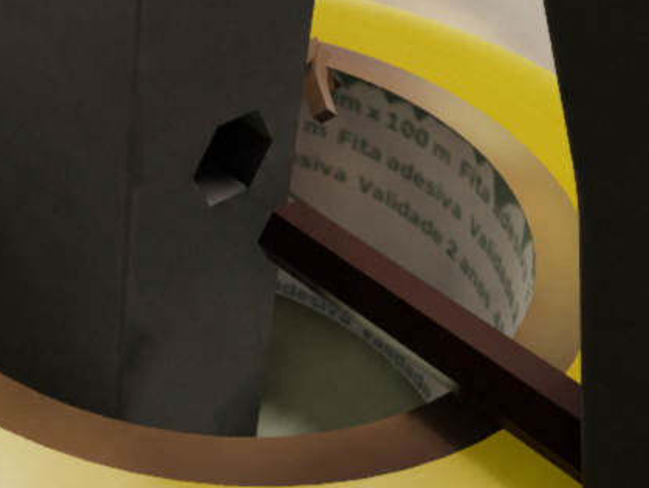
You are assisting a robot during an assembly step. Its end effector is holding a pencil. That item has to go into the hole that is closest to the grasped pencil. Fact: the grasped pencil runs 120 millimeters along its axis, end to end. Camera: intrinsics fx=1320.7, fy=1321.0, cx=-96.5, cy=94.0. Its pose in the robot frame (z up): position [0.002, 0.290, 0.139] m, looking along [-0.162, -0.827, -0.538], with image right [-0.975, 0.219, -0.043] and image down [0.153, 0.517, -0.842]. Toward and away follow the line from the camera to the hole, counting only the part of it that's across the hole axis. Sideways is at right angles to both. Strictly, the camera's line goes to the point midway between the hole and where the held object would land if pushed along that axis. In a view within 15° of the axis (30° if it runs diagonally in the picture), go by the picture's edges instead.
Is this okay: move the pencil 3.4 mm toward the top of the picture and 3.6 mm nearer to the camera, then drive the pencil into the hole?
Yes. It's already straight, so go ahead.

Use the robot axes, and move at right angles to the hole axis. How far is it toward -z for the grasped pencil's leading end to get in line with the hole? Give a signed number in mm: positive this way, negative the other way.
-5.0

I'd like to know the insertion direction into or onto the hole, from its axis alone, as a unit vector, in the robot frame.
[0.33, -0.94, 0.00]

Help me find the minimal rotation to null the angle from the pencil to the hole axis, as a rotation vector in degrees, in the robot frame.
[-1, 0, 1]
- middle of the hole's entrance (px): [233, 158]
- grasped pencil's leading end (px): [282, 228]
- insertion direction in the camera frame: [-0.53, -0.44, 0.73]
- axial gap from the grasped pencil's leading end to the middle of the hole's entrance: 7.9 mm
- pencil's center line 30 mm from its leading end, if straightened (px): [519, 393]
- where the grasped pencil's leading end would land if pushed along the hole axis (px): [231, 193]
